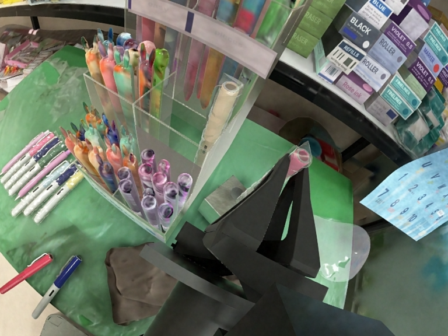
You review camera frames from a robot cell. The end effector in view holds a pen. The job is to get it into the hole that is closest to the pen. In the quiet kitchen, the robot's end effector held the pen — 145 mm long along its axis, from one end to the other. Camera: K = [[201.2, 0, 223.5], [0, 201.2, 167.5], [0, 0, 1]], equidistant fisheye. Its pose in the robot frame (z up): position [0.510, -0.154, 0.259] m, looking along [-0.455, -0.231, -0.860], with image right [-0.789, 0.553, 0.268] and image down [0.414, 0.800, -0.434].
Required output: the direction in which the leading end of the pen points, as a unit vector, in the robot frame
[-0.08, -0.04, -1.00]
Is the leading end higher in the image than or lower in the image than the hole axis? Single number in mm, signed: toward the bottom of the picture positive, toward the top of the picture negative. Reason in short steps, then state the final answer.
Leading end at (241, 201), hole at (237, 193)
Gap along the axis ≈ 0.8 mm
Pushed straight in, it lands at (241, 202)
Its miss has a component of 8.1 px toward the bottom of the picture
Scale that way ≈ 0.74 px/mm
Offset = 8.1 / 0.74 = 10.9 mm
Final answer: 10.9
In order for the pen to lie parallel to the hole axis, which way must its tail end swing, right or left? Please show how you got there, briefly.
Leading end at (241, 201)
50 mm back along its center line: (256, 191)
If it were straight, that would be at (258, 188)
The difference has a component of 2.0 px left
At about 0.87 px/mm, that's 2.0 / 0.87 = 2.3 mm
Its tail end leans asin(2.3 / 50) = 3° that way, so its leading end points right
Final answer: Right
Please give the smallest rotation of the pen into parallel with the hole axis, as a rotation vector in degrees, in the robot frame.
[2, -5, 0]
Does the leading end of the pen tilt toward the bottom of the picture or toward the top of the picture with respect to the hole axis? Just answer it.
Up
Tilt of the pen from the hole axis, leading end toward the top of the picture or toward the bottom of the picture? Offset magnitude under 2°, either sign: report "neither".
Up
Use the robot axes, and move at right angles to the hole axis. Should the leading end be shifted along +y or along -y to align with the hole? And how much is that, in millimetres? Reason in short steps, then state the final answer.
Move right ≈ -5.8 mm, along [-0.82, 0.57, 0.00]
Move toward the bottom of the picture ≈ -11.0 mm, along [0.57, 0.82, 0.00]
y: -5.8 × 0.57 + -11.0 × 0.82 = -12.3 mm
Final answer: 12.3 mm -y
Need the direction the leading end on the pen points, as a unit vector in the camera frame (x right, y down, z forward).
[-0.22, 0.37, 0.90]
